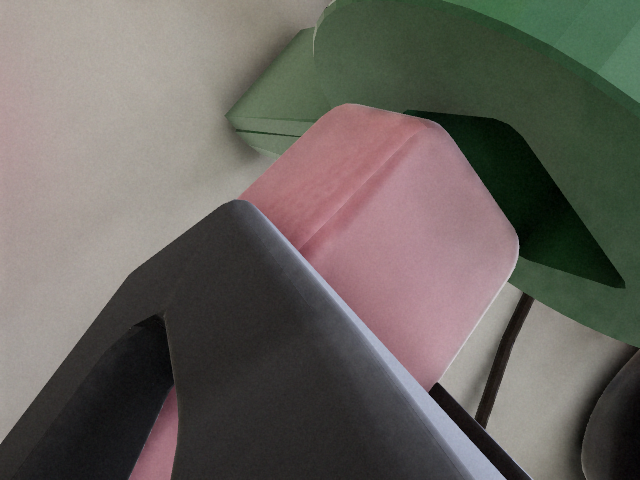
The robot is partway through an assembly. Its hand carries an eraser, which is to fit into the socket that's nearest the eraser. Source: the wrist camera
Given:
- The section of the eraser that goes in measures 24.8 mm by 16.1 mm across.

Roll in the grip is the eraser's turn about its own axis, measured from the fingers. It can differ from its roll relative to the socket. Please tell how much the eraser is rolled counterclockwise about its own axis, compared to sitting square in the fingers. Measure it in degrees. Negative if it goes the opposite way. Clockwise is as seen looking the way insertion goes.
-5
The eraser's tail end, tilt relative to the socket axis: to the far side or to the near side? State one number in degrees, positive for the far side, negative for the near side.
1
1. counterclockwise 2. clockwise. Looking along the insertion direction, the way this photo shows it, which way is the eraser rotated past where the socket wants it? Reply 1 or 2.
2
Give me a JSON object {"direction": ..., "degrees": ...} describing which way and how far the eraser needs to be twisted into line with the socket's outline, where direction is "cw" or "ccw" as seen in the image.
{"direction": "ccw", "degrees": 5}
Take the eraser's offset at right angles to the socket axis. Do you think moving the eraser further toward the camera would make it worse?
Yes
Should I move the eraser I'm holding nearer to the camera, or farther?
I should move it farther.
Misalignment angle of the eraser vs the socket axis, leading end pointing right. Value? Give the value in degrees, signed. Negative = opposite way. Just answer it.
0
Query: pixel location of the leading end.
(439, 165)
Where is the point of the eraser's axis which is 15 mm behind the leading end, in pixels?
(351, 273)
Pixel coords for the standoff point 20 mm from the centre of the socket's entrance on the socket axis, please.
(403, 340)
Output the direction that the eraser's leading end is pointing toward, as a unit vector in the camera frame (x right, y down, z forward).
[0.63, -0.76, 0.16]
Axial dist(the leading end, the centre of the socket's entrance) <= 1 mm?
No
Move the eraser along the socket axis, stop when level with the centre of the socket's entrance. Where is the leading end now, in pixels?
(460, 139)
